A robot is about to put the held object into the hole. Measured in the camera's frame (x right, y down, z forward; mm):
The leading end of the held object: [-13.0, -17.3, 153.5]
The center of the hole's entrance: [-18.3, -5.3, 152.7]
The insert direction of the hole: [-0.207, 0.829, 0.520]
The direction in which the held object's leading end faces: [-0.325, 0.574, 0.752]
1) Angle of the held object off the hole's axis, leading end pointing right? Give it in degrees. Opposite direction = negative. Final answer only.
-8

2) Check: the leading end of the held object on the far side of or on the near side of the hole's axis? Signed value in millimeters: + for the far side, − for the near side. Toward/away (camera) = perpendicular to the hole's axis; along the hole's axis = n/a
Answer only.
7.0

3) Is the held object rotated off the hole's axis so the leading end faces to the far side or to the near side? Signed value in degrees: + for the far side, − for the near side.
20

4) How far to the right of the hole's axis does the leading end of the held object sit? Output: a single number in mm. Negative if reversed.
3.2
